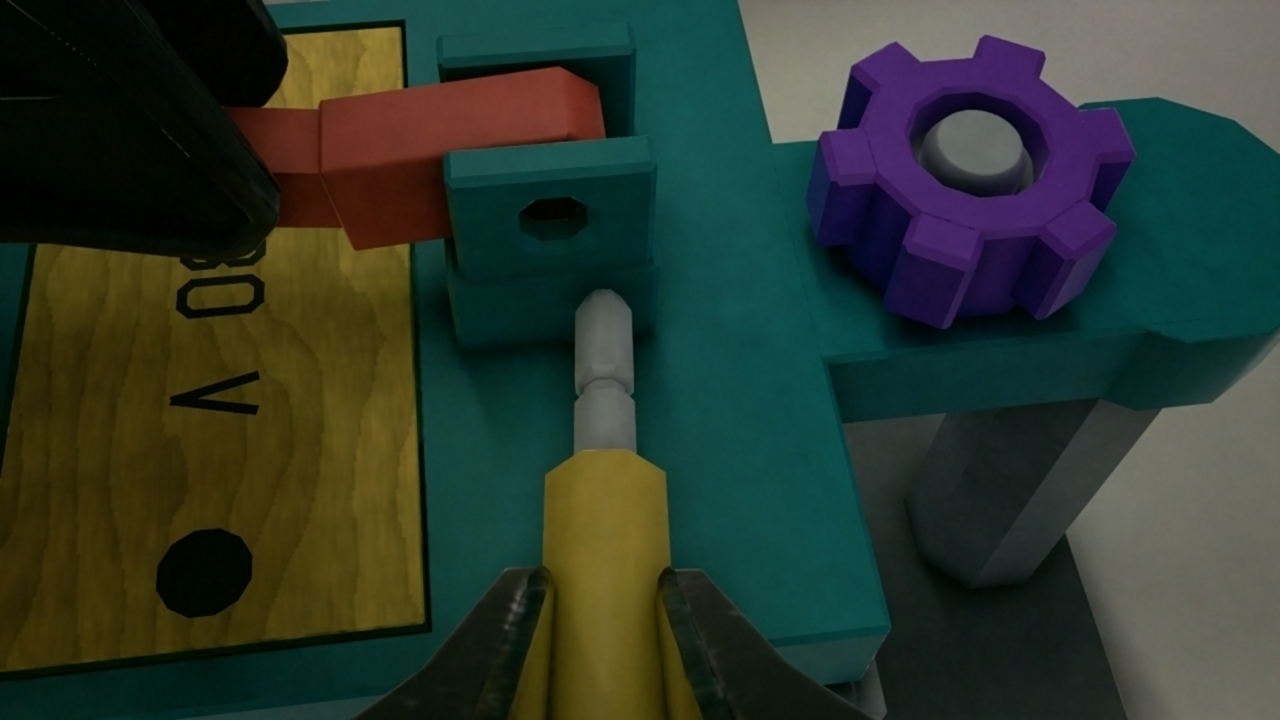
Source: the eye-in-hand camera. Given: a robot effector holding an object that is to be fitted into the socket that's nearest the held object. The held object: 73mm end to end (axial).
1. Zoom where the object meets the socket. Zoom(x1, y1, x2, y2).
zoom(430, 170, 800, 540)
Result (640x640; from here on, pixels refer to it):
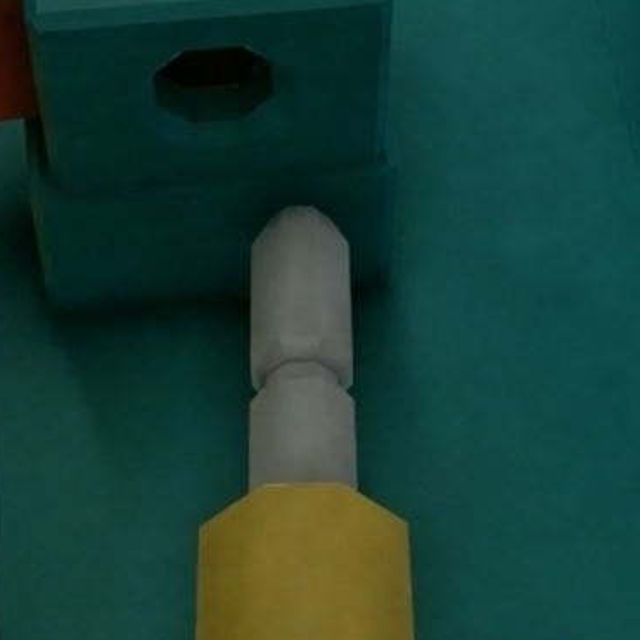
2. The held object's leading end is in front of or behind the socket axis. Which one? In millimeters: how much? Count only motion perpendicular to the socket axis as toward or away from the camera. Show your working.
Leading end at (300, 226), socket at (216, 97)
Gap along the axis ≈ 3.7 mm
Pushed straight in, it lands at (295, 190)
Its miss has a component of 100.6 px away from the viewer
Scale that way ≈ 7.2 px/mm
Offset = 100.6 / 7.2 = 14.0 mm
Final answer: 14.0 mm behind
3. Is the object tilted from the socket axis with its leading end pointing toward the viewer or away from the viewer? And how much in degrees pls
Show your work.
If it were straight, the object would be seen about 56° from end-on
It's seen about 43° from end-on
Its back end leans 56 - 43 = 13° toward the viewer, so its leading end points away from the viewer
Final answer: 13° away
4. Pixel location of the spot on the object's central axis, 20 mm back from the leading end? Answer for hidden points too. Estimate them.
(302, 402)
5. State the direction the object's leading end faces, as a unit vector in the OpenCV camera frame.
[-0.03, -0.72, 0.69]
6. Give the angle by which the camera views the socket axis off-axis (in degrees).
52
